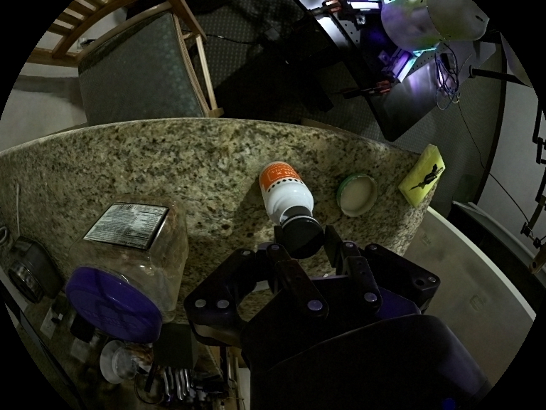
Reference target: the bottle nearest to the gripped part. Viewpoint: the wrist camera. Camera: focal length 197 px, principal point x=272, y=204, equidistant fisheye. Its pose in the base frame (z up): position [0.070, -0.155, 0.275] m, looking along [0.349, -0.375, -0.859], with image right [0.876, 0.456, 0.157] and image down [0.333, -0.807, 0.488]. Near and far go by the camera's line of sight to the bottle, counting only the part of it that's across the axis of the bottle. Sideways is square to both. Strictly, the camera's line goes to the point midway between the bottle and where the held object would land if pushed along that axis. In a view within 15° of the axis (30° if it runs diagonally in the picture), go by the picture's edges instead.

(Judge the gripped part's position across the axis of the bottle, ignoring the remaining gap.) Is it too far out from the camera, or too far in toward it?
Too far out from the camera, 11.0 mm.
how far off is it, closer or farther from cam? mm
farther, 11.0 mm
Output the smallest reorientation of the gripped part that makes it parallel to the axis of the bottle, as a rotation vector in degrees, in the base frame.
[9, 11, 0]
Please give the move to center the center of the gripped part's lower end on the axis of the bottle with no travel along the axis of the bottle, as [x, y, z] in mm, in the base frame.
[-6.7, 9.2, 0.0]
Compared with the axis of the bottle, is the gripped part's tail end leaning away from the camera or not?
No
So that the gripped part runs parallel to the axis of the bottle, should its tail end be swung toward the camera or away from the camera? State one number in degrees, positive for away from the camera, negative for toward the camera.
14
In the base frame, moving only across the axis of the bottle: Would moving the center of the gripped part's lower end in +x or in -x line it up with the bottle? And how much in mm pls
-x, 6.7 mm
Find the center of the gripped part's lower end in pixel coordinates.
x=299, y=233
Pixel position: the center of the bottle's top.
x=296, y=219
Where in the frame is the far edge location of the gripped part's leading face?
x=307, y=250
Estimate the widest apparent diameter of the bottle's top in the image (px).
34 px
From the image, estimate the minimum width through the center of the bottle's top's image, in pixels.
27 px
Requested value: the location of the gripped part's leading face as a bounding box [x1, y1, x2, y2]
[278, 213, 320, 252]
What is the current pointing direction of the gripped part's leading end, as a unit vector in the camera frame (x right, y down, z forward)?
[-0.06, -0.29, 0.96]
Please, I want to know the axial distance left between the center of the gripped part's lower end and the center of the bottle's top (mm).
8.3 mm
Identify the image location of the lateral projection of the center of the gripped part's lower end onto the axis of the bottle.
x=298, y=224
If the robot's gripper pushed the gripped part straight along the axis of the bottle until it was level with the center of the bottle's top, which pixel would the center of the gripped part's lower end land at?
x=297, y=228
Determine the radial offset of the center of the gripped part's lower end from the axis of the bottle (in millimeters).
11.3 mm
